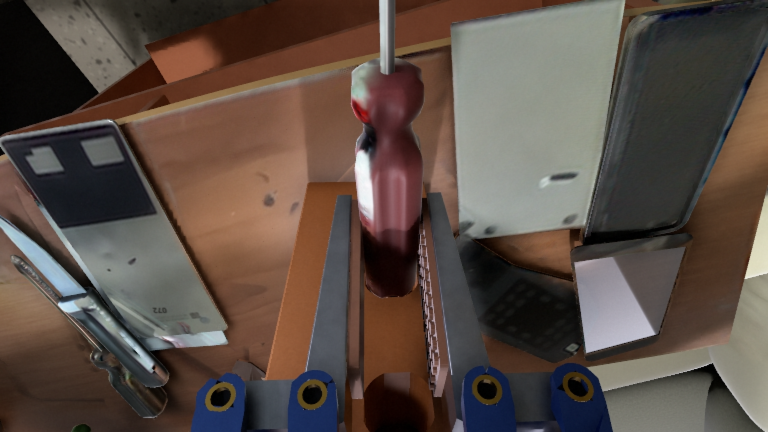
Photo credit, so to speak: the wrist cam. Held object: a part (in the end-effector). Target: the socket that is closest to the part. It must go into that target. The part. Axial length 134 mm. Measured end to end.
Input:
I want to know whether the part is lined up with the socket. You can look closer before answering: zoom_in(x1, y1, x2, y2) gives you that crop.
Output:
zoom_in(200, 62, 570, 432)
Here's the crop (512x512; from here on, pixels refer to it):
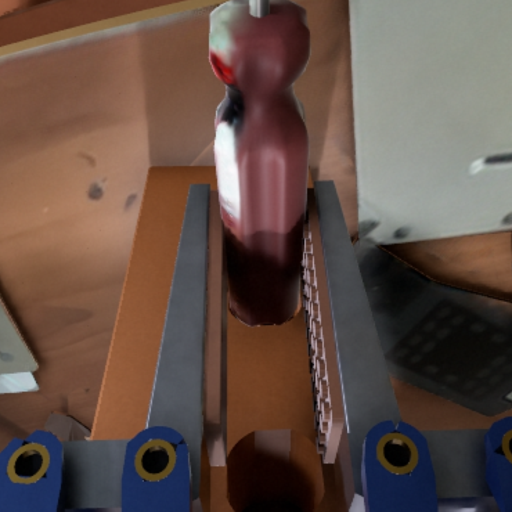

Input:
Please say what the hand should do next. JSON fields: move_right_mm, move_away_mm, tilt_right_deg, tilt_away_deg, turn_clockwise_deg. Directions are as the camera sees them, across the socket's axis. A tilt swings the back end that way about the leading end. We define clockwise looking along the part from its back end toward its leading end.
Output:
{"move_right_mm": 0.2, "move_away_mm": 12.2, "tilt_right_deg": 1, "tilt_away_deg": 12, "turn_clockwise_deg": 0}

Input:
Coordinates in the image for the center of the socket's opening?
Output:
(265, 297)

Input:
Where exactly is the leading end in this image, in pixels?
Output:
(264, 299)

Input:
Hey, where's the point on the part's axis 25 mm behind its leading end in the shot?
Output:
(263, 239)

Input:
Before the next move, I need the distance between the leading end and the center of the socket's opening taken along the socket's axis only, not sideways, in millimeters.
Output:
11.4

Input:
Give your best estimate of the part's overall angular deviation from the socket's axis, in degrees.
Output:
12
